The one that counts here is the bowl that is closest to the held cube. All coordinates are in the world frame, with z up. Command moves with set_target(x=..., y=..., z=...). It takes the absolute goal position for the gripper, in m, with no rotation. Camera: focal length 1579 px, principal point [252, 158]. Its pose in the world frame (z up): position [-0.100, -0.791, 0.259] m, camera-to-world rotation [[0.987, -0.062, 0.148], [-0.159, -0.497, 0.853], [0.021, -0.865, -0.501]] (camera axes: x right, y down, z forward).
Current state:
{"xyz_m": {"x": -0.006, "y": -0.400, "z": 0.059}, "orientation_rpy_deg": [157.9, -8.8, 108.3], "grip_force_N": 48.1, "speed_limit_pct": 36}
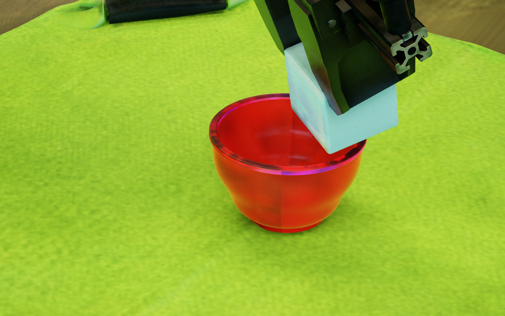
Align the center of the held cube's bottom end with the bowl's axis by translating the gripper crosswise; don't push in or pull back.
set_target(x=-0.021, y=-0.390, z=0.059)
